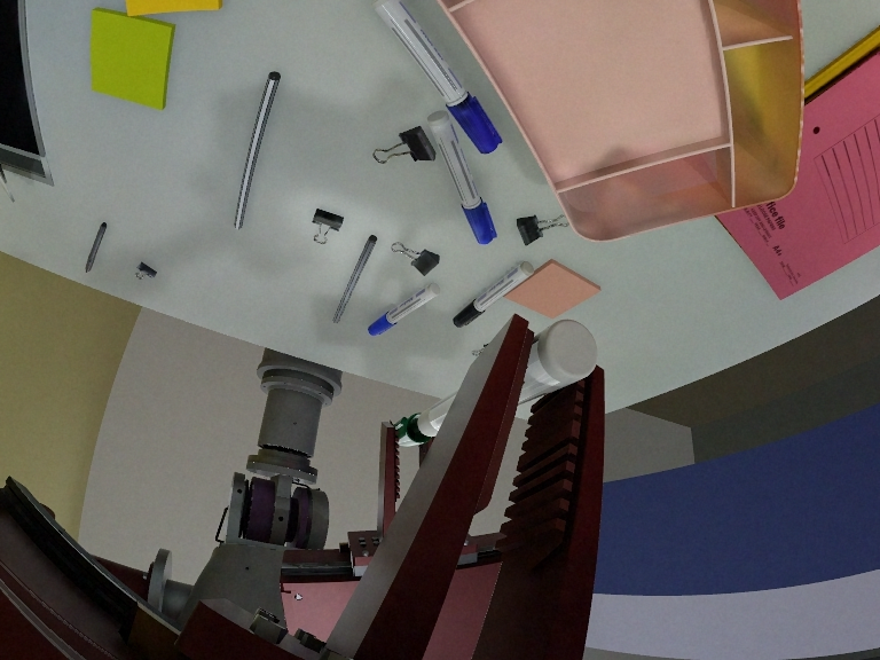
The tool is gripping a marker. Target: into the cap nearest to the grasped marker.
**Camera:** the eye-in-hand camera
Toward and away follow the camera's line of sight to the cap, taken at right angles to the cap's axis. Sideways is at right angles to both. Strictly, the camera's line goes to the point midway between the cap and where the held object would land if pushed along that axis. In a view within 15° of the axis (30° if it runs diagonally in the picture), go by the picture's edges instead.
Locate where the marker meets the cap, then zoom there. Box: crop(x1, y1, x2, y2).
crop(370, 340, 490, 460)
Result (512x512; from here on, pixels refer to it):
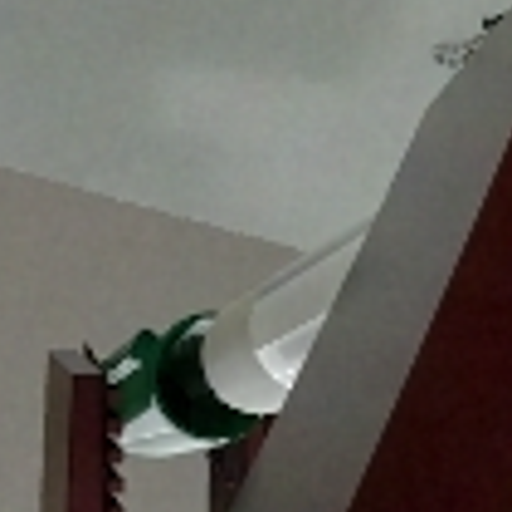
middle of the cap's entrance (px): [214, 376]
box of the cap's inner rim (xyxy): [156, 318, 271, 435]
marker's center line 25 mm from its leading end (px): [317, 326]
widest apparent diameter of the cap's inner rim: 119 px
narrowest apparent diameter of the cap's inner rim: 113 px
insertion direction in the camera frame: [-0.27, 0.36, 0.89]
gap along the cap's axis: 13 mm
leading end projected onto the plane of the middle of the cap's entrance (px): [230, 372]
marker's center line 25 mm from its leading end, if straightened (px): [320, 321]
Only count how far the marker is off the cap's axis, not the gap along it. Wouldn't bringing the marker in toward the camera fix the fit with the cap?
Yes
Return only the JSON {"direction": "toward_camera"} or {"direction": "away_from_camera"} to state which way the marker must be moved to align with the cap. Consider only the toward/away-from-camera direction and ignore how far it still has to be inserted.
{"direction": "toward_camera"}
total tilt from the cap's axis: 1°
